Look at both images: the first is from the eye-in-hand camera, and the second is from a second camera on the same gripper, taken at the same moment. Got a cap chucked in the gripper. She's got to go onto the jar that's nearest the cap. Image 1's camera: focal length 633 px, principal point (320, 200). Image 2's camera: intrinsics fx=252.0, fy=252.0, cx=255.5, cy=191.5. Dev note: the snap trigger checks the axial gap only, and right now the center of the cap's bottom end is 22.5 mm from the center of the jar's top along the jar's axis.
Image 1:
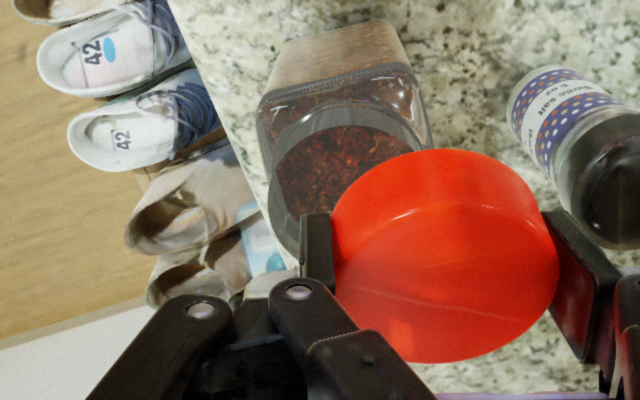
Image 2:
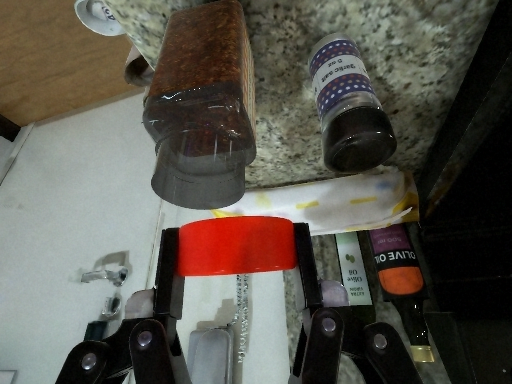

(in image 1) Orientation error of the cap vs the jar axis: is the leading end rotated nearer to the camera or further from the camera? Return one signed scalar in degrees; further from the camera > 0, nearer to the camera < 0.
-14
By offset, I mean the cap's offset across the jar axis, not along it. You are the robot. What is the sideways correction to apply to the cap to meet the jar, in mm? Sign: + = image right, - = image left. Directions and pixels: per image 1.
-21 mm
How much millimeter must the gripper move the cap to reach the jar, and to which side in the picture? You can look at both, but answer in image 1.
21 mm to the left
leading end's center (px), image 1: (430, 234)
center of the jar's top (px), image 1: (350, 205)
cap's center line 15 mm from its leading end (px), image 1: (439, 274)
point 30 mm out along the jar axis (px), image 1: (352, 254)
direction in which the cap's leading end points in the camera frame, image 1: [-0.01, -0.62, 0.79]
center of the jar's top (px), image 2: (199, 190)
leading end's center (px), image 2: (237, 226)
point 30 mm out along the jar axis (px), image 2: (194, 242)
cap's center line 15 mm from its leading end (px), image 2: (238, 257)
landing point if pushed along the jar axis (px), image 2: (237, 188)
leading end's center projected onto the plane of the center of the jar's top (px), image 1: (420, 199)
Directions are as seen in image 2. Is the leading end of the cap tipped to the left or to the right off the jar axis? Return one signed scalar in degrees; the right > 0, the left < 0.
-4
